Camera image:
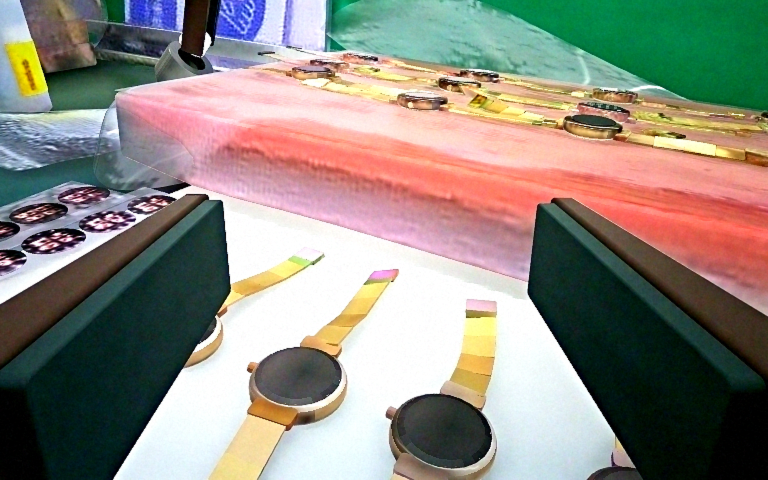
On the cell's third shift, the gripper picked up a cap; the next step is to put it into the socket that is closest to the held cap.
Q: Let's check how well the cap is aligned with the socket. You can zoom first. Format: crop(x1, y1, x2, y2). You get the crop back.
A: crop(130, 20, 230, 120)
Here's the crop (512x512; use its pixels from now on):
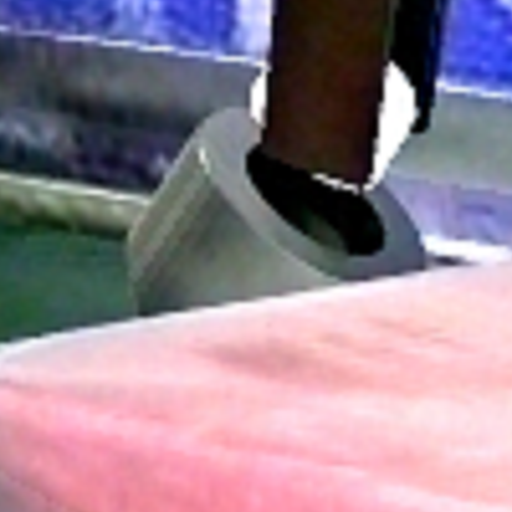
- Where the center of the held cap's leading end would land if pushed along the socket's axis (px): (287, 176)
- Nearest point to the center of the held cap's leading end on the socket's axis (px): (344, 159)
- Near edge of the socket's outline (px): (296, 230)
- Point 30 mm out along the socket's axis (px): (391, 91)
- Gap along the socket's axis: 11.2 mm
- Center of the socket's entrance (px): (316, 199)
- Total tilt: 2 degrees
